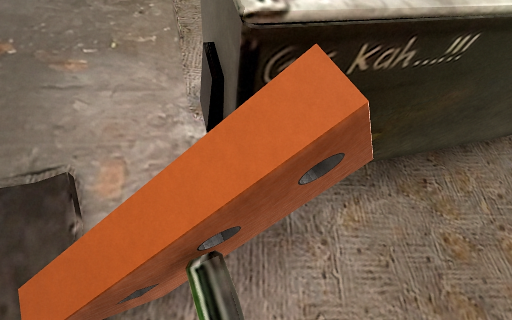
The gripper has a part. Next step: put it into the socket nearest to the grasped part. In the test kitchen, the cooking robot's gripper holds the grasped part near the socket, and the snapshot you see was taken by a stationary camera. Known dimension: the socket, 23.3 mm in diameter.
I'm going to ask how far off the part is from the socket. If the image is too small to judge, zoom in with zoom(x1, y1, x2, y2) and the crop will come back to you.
zoom(140, 180, 280, 320)
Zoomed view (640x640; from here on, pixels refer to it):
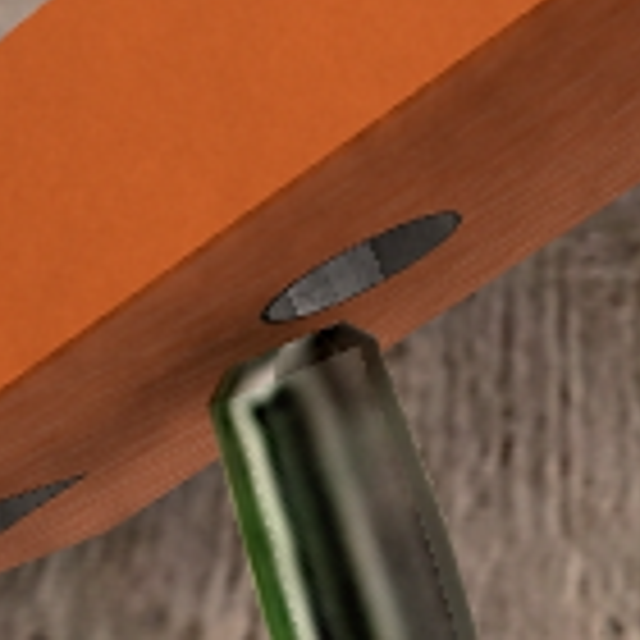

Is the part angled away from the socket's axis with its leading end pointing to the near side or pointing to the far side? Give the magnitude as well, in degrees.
11° to the near side

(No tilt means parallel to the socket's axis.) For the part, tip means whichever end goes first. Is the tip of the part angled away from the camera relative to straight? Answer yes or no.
no

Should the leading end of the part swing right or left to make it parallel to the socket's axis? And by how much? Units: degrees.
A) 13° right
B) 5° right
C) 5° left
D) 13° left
C

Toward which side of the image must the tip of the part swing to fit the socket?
Left
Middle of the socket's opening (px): (364, 268)
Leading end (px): (284, 344)
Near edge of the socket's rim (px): (359, 245)
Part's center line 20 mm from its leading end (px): (343, 525)
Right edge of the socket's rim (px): (455, 221)
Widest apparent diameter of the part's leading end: 156 px
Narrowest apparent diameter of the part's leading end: 3 px
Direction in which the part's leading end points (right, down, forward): [-0.37, -0.90, 0.24]
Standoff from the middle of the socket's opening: 3 mm
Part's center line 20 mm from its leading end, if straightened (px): (357, 520)
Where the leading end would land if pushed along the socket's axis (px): (273, 315)
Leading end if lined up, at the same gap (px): (376, 295)
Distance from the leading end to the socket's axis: 11 mm
